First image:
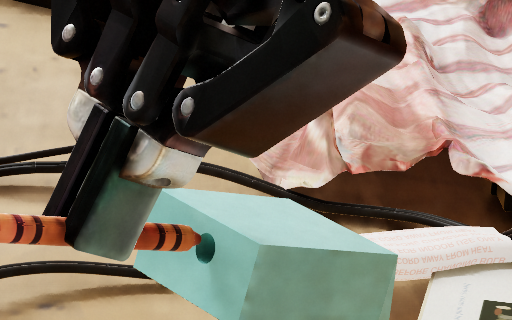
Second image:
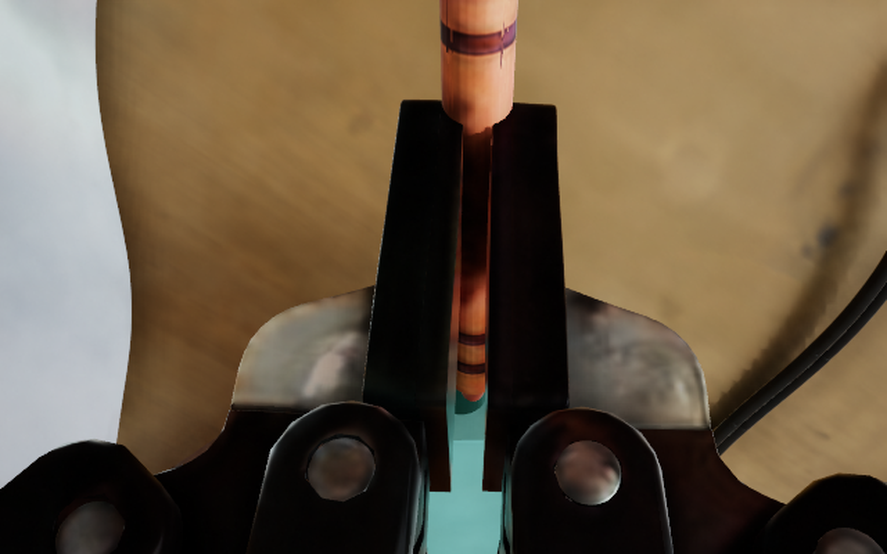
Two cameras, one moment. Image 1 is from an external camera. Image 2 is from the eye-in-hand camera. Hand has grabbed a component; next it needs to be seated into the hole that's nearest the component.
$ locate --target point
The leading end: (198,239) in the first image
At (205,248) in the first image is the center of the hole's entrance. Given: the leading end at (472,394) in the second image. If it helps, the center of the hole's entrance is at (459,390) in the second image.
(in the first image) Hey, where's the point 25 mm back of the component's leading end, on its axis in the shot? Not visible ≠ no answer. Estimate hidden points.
(135,235)
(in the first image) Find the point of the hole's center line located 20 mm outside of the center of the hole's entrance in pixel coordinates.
(152,244)
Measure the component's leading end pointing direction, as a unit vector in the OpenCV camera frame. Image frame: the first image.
[0.70, 0.07, 0.71]
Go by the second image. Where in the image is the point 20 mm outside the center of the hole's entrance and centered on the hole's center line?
(467,306)
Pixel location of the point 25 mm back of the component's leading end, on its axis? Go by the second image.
(474,283)
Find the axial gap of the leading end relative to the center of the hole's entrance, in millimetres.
2.0
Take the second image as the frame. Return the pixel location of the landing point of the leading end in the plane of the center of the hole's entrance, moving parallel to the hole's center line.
(471,401)
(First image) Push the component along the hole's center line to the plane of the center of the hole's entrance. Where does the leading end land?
(203,239)
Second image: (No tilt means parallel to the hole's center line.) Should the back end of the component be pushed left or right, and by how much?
Right, 3.5°
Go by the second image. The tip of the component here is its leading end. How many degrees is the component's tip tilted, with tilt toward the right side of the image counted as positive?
3.5°
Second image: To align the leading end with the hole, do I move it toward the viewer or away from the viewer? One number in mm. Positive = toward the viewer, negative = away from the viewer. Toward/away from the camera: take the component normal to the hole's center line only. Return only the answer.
-1.8
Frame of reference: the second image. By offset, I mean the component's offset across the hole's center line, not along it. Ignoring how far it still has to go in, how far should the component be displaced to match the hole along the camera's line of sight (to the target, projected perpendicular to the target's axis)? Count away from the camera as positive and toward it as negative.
+1.8 mm
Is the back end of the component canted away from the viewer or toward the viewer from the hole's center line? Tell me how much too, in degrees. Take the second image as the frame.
0.8° toward
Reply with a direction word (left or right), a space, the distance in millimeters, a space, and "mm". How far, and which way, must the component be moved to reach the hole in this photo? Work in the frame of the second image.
left 2.1 mm
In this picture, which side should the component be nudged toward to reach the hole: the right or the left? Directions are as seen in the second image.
It should be nudged toward the left.
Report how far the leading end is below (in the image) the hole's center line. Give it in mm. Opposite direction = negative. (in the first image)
-2.6
